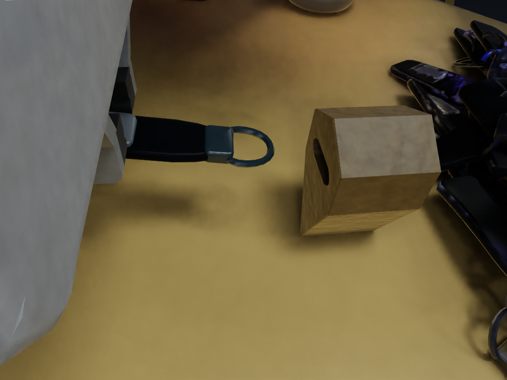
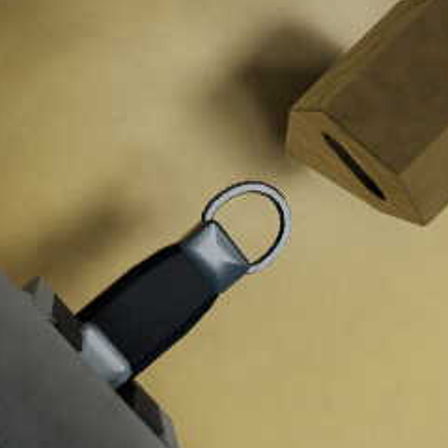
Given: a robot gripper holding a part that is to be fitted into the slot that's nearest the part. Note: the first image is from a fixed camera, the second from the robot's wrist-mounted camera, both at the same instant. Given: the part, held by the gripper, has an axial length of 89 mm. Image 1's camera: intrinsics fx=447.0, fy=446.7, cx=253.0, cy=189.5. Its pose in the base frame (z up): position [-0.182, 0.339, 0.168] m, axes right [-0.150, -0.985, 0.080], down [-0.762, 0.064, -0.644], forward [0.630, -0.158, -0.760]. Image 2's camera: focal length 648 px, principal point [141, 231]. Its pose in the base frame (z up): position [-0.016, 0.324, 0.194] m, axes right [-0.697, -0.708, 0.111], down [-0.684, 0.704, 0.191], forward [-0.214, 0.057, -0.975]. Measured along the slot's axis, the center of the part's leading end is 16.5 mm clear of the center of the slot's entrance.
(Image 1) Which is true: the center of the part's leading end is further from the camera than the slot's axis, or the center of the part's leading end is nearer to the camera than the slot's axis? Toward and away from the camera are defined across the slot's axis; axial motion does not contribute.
further
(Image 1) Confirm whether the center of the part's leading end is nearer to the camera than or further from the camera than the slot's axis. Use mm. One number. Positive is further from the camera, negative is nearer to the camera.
4.4
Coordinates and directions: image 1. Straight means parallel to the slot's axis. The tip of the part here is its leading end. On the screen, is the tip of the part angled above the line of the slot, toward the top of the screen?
No
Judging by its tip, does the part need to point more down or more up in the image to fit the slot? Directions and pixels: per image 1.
up
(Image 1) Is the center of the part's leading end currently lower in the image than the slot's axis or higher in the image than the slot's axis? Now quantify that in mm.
higher, 5.5 mm
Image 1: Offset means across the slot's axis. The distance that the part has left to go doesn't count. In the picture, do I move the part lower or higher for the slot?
Move it lower in the picture.
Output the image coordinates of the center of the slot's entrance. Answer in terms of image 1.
[320, 161]
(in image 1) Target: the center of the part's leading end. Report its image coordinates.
[274, 149]
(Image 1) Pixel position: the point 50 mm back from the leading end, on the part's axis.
[139, 137]
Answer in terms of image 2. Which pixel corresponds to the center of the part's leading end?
[283, 196]
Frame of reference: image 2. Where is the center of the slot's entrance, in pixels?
[353, 166]
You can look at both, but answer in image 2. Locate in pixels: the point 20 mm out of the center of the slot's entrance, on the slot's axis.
[291, 227]
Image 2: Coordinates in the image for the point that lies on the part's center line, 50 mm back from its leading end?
[116, 336]
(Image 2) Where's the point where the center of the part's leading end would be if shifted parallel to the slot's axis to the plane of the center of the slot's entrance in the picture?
[335, 145]
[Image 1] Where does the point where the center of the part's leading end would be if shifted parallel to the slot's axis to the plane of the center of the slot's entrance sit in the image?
[316, 146]
